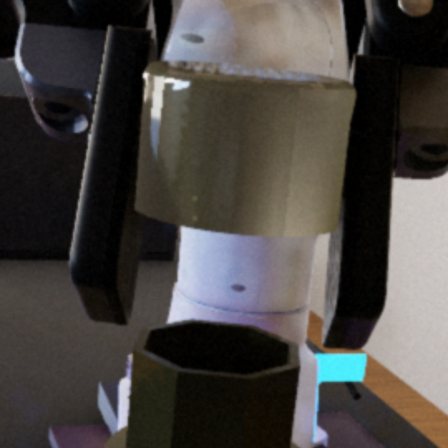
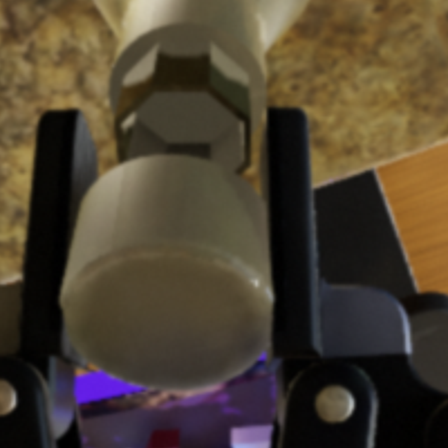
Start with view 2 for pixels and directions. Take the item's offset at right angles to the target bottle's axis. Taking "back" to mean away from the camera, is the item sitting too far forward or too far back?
too far back
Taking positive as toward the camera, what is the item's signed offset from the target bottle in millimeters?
-5 mm
